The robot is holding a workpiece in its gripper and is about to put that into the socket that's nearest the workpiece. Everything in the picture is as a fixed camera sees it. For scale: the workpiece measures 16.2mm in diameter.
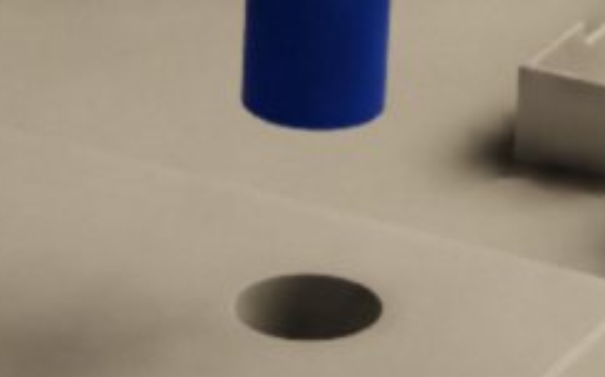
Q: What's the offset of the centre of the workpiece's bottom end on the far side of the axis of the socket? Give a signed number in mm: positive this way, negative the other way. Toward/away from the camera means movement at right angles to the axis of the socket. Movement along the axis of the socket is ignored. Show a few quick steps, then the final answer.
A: Bottom at [312, 106], socket at [307, 306]
Gap along the axis ≈ 23.8 mm
Pushed straight in, it lands at [308, 295]
Its miss has a component of 10.3 px away from the camera
Scale that way ≈ 3.92 px/mm
Offset = 10.3 / 3.92 = 2.6 mm
Final answer: 2.6
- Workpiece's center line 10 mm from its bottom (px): [317, 22]
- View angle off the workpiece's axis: 69°
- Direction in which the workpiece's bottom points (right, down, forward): [-0.04, 0.91, 0.42]
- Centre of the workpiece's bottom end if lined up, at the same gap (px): [311, 116]
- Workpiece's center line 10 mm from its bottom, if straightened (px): [314, 24]
